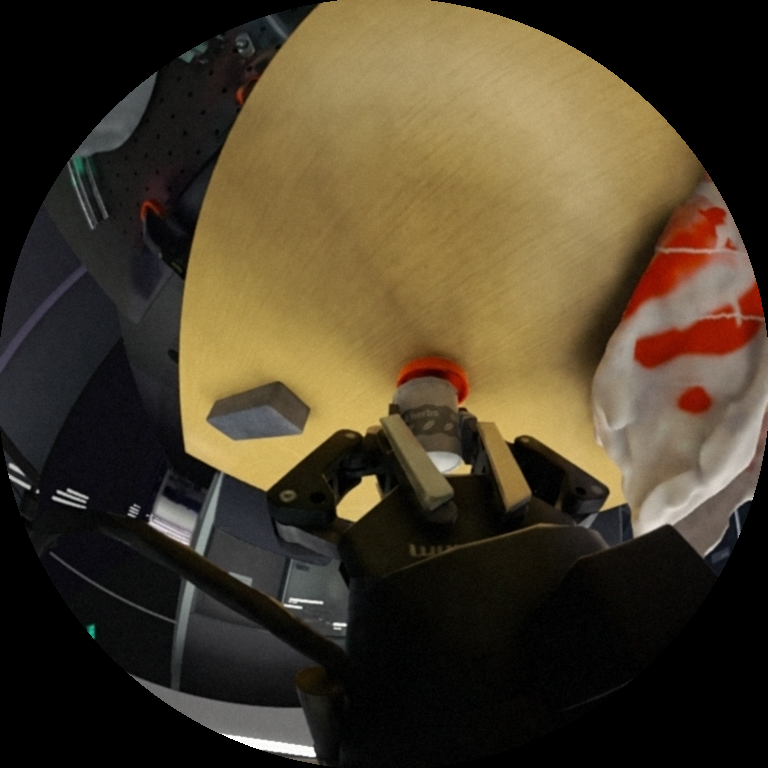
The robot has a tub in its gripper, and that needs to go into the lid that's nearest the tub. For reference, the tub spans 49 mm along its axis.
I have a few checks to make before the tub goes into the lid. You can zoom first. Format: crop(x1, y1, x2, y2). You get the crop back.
crop(350, 340, 490, 480)
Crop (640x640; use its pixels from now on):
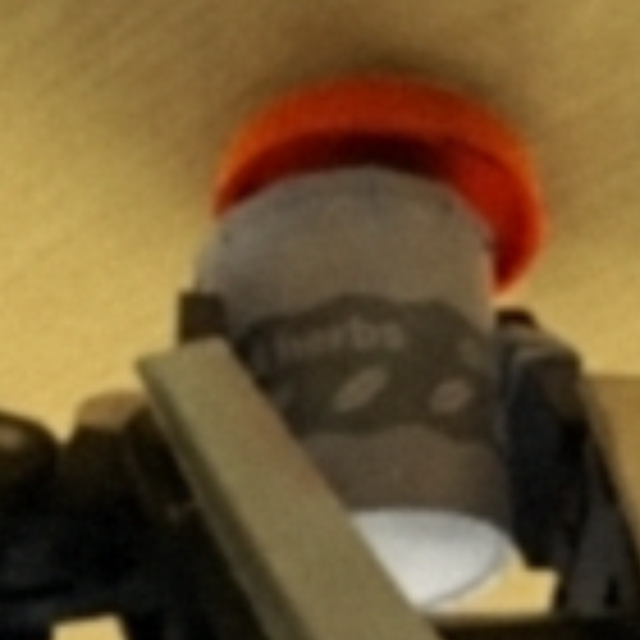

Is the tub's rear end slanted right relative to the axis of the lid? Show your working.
Leading end at (344,269)
30 mm back along its center line: (362,443)
If it were straight, that would be at (332,445)
The difference has a component of 29.3 px right
At about 7.33 px/mm, that's 29.3 / 7.33 = 4.0 mm
Its rear end leans asin(4.0 / 30) = 8° that way, so its leading end points left
Final answer: yes

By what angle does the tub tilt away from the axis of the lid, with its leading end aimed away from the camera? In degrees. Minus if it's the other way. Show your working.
Leading end at (344,269)
30 mm back along its center line: (362,443)
If it were straight, that would be at (332,445)
The difference has a component of 2.3 px toward the camera
At about 3.47 px/mm, that's 2.3 / 3.47 = 0.7 mm
Its rear end leans asin(0.7 / 30) = 1° that way, so its leading end points away from the camera
Final answer: 1

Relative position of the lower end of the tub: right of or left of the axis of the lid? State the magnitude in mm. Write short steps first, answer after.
Leading end at (344,269), lid at (377,235)
Gap along the axis ≈ 8.1 mm
Pushed straight in, it lands at (347,227)
Its miss has a component of 30.8 px left
Scale that way ≈ 6.44 px/mm
Offset = 30.8 / 6.44 = 4.8 mm
Final answer: left, 4.8 mm

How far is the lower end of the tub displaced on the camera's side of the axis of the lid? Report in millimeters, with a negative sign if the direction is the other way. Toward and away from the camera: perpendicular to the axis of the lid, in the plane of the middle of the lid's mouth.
1.7
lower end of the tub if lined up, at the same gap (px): (375,277)
